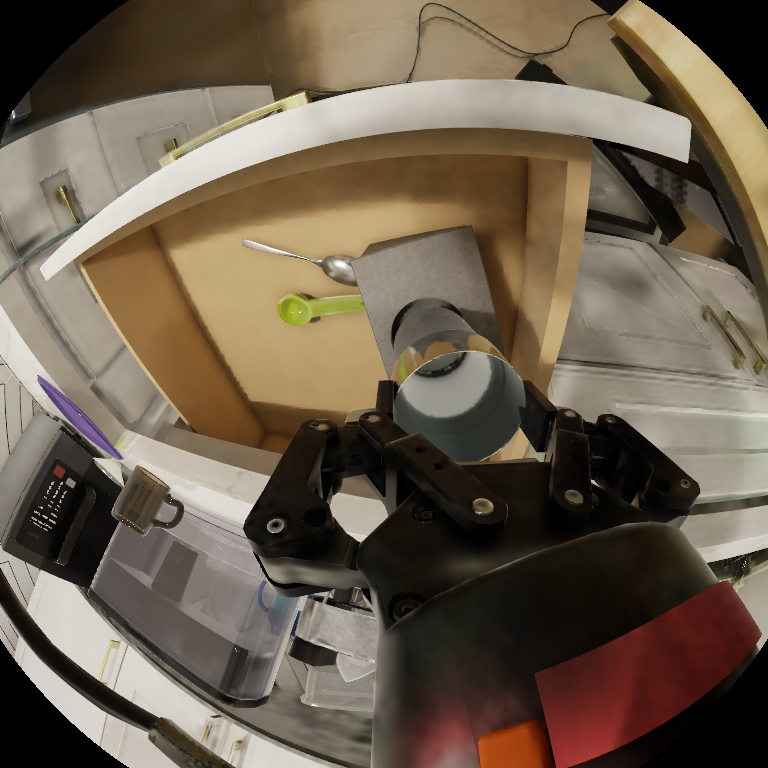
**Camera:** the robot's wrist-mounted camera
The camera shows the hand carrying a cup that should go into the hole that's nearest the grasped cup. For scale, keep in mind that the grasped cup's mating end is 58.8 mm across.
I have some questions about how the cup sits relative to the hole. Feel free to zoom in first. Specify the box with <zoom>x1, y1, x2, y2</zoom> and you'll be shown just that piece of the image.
<zoom>320, 230, 540, 450</zoom>
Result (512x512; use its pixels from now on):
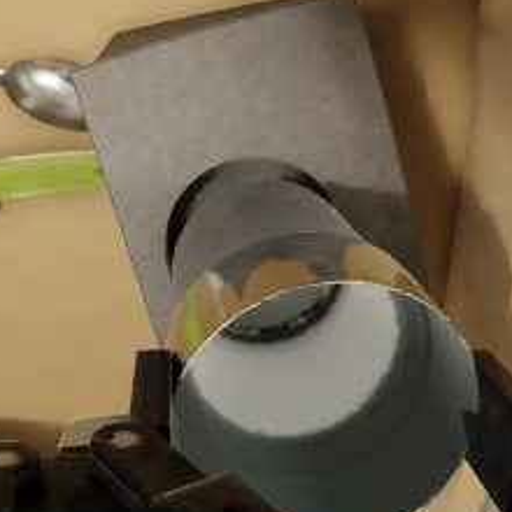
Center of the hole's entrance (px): (255, 247)
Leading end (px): (261, 262)
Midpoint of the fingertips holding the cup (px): (308, 384)
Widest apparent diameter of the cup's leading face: 159 px
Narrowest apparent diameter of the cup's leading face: 146 px
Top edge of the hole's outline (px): (258, 157)
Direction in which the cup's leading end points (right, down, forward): [-0.01, -0.47, 0.88]
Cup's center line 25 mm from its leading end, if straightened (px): (265, 281)

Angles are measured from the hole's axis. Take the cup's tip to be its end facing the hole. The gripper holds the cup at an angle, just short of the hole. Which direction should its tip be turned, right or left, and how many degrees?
Right, 6 degrees

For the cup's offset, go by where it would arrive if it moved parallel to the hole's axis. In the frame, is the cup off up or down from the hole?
down

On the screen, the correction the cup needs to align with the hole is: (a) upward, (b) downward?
(a) upward

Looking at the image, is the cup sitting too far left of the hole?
No

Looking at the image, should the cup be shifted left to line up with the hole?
Yes

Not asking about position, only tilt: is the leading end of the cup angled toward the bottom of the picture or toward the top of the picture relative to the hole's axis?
Up

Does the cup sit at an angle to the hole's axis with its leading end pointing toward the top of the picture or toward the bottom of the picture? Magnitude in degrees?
8 deg up
